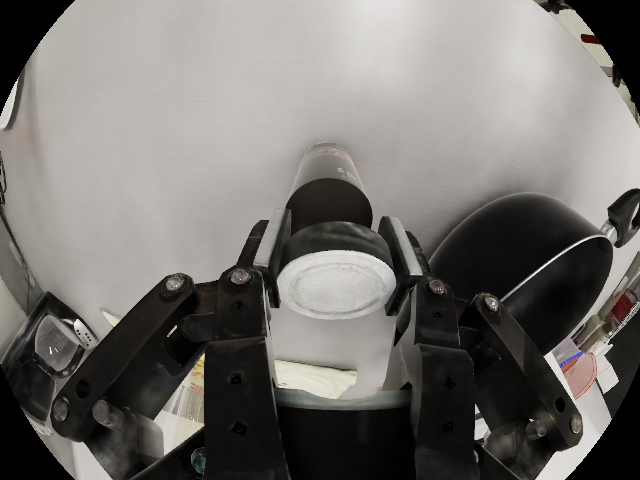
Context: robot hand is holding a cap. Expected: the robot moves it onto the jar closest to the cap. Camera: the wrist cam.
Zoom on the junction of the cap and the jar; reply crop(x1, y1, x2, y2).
crop(250, 110, 470, 330)
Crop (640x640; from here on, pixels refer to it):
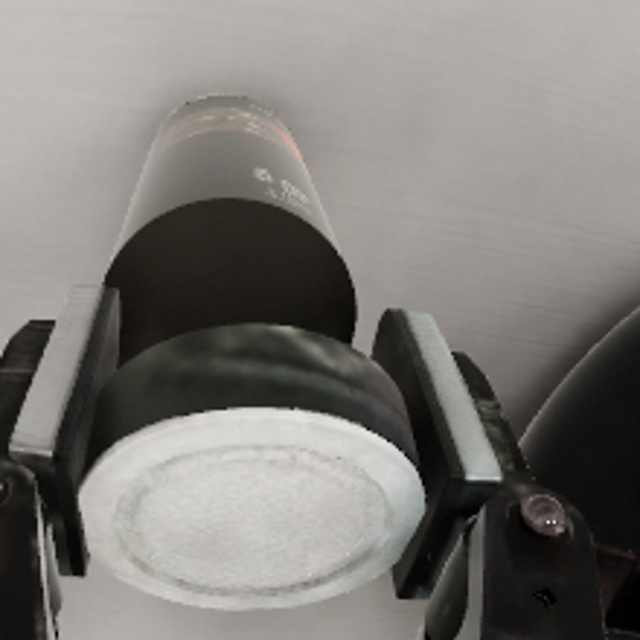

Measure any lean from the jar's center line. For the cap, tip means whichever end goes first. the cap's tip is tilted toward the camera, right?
yes

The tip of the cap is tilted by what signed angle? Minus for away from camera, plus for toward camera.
+11°

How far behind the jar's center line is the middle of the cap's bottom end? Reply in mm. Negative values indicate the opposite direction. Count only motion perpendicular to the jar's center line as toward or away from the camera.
3.5
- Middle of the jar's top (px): (228, 321)
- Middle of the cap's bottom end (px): (248, 447)
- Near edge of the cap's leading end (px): (245, 324)
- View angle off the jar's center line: 29°
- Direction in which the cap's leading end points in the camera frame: [0.02, -0.71, 0.71]
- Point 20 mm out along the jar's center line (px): (229, 396)
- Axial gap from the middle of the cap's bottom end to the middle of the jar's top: 26.3 mm
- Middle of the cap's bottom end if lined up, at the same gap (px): (230, 425)
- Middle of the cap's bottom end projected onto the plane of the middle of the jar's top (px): (242, 341)
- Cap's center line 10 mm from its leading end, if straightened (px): (251, 502)
